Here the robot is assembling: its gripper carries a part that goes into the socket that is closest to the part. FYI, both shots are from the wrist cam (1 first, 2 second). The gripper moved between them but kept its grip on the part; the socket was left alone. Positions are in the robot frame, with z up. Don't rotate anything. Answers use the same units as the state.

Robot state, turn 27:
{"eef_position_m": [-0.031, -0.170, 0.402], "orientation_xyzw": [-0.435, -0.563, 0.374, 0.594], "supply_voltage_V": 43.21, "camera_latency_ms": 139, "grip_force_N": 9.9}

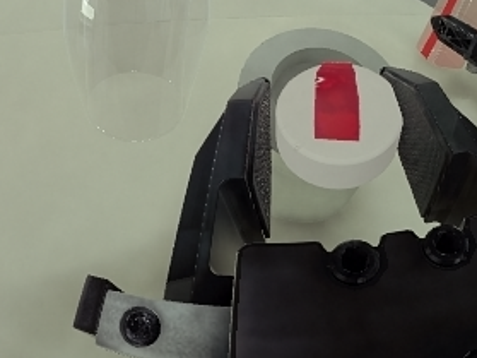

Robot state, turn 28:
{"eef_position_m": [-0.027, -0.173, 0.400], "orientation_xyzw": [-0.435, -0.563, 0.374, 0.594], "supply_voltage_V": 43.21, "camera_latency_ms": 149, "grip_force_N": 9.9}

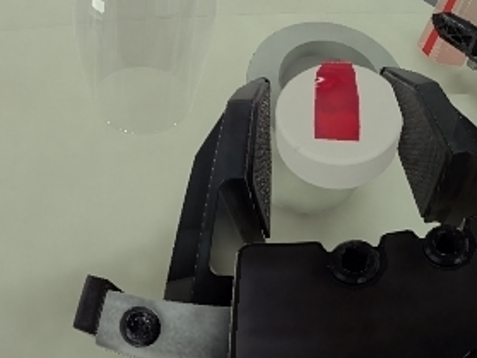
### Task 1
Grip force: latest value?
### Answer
9.9 N
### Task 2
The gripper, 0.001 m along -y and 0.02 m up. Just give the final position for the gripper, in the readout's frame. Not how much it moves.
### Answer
[-0.027, -0.174, 0.420]
